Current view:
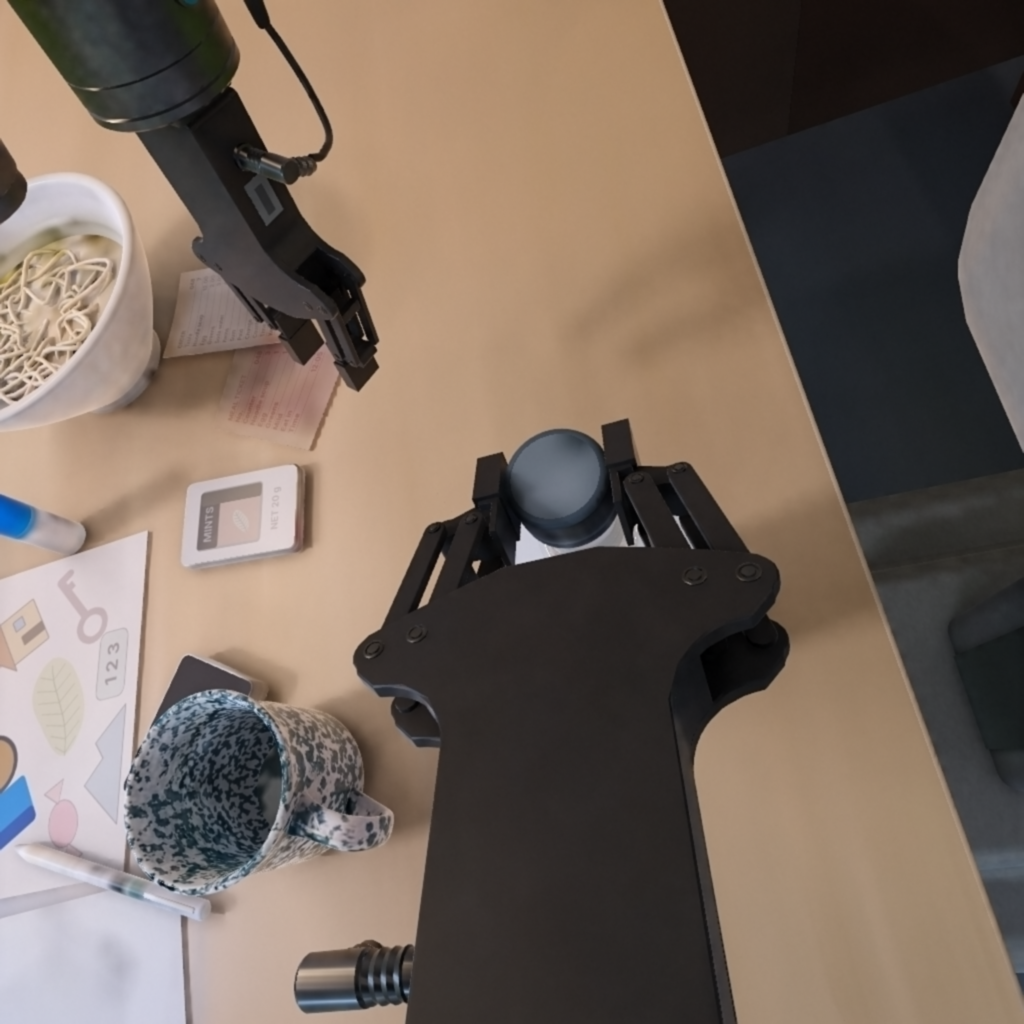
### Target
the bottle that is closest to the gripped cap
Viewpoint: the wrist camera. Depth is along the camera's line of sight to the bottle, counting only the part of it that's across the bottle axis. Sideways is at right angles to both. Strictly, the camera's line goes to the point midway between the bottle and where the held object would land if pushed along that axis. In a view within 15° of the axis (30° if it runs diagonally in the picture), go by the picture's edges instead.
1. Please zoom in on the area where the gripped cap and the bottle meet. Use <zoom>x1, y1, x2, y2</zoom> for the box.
<zoom>490, 440, 650, 600</zoom>
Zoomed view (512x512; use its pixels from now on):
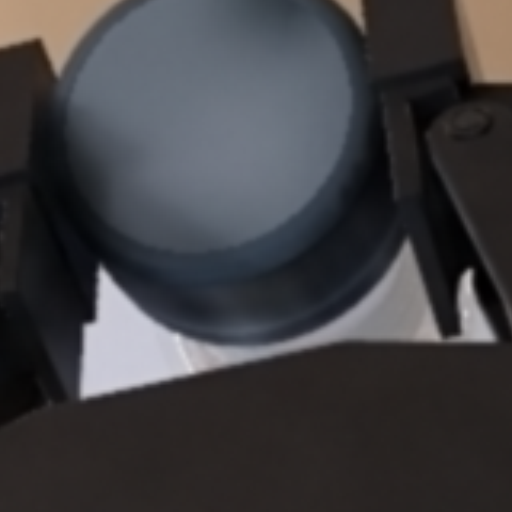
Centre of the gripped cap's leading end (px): (254, 190)
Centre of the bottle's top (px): (282, 234)
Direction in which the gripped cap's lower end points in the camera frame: [0.31, 0.35, 0.88]
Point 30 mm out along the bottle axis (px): (216, 118)
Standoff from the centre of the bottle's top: 6.9 mm
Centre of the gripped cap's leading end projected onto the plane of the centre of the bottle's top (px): (268, 215)

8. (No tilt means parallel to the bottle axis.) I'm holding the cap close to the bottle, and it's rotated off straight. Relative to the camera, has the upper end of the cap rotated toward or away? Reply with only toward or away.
away

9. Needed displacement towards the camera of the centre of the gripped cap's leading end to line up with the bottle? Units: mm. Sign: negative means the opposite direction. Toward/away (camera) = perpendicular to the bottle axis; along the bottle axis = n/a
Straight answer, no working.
2.4

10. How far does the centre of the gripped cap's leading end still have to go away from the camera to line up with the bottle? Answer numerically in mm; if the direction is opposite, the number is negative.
-2.4
